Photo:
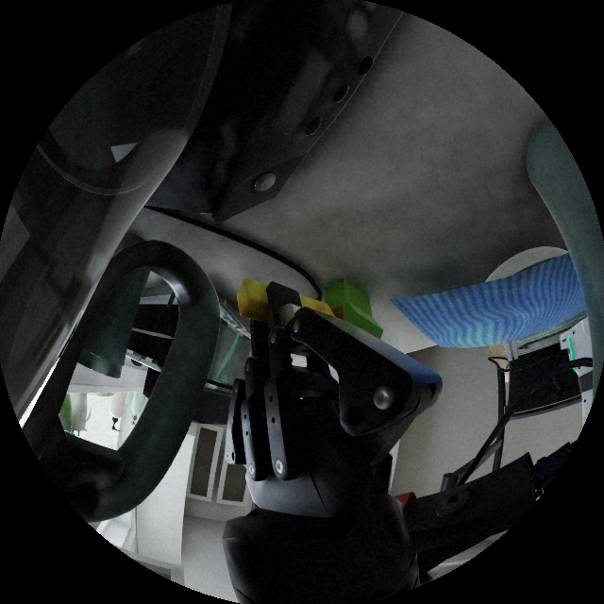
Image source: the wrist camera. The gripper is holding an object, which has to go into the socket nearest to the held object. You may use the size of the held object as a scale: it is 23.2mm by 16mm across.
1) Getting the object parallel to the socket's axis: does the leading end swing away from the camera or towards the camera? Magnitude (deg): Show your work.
If it were straight, the object would be seen about 51° from end-on
It's seen about 46° from end-on
Its tail end leans 51 - 46 = 5° towards the camera, so its leading end points away from the camera
So: towards, 5°
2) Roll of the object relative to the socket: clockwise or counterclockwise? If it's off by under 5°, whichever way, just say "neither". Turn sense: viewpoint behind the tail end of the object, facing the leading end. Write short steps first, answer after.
Across its leading end, its midline runs from [322, 325] to [333, 312]
Matched to the socket, that would run from [321, 321] to [334, 315]
So it's rolled about 25° counterclockwise
So: counterclockwise
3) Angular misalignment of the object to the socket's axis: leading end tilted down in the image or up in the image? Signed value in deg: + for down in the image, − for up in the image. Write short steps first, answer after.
Leading end at [327, 318]
50 mm back along its center line: [274, 305]
If it were straight, that would be at [277, 291]
The difference has a component of 13.0 px down in the image
At about 1.49 px/mm, that's 13.0 / 1.49 = 8.7 mm
Its tail end leans asin(8.7 / 50) = 10° that way, so its leading end points up in the image
So: -10
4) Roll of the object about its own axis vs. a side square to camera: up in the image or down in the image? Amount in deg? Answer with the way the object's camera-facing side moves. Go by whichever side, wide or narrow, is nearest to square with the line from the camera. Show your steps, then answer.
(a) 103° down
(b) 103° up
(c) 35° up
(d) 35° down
Across its leading end, its midline runs from [322, 325] to [333, 312]
Square to the camera, that would run from [325, 327] to [330, 309]
So it's rolled about 35° down in the image
So: d
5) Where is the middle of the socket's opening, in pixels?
[334, 322]
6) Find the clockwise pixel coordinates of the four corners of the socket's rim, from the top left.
[326, 313], [342, 305], [343, 332], [326, 339]
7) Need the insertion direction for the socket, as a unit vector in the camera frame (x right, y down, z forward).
[0.76, 0.41, 0.51]
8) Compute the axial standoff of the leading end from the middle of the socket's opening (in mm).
9.3 mm
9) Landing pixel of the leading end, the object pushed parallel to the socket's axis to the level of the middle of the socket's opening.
[335, 322]
